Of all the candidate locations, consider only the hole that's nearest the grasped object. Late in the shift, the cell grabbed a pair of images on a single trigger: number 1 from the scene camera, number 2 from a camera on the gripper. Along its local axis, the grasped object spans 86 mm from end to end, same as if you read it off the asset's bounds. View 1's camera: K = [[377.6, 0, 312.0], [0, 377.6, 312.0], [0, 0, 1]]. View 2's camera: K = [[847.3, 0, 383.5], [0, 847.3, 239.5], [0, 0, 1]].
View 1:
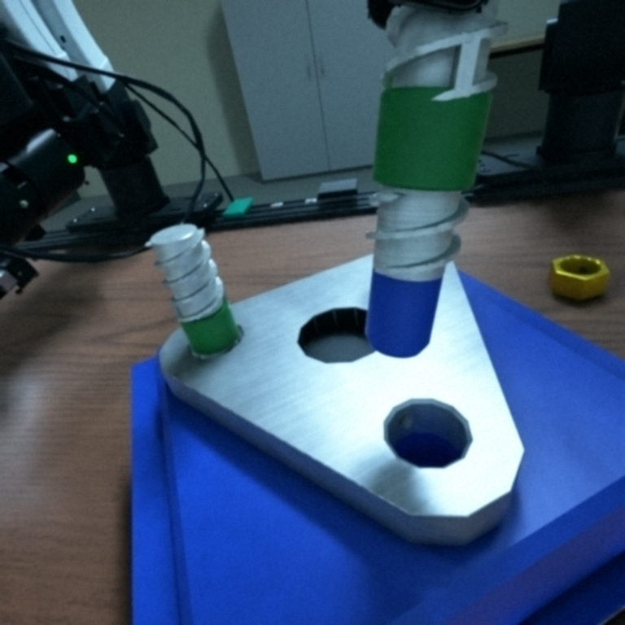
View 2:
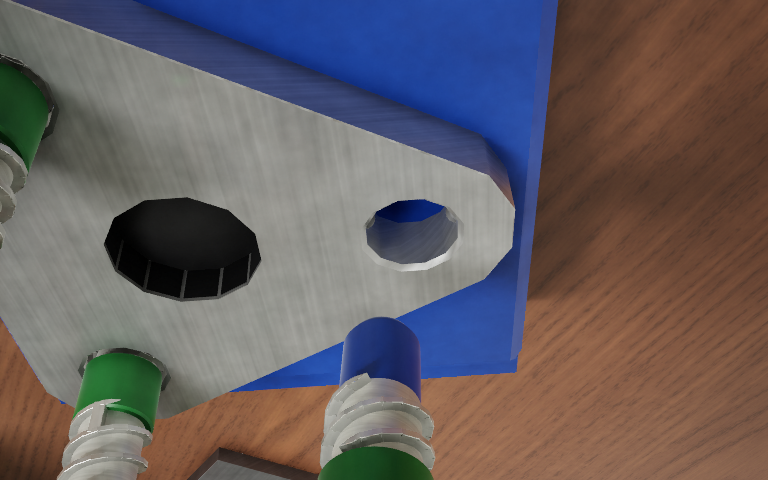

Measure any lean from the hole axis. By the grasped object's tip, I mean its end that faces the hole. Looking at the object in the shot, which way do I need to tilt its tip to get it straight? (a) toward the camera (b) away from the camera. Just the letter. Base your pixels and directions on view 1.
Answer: b
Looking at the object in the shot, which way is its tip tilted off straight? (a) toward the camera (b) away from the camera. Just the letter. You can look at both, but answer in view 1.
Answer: a
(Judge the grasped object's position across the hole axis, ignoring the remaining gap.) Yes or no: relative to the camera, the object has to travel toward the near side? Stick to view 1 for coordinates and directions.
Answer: Yes
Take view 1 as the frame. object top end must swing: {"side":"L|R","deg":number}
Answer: {"side":"L","deg":10}
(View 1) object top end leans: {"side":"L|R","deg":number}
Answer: {"side":"R","deg":10}
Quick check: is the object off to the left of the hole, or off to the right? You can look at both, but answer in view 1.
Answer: It's off to the left.
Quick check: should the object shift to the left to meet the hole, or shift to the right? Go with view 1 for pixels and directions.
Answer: It should shift to the right.
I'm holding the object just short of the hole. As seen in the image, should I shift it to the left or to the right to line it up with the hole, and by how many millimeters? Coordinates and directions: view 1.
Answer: To the right, 7 mm
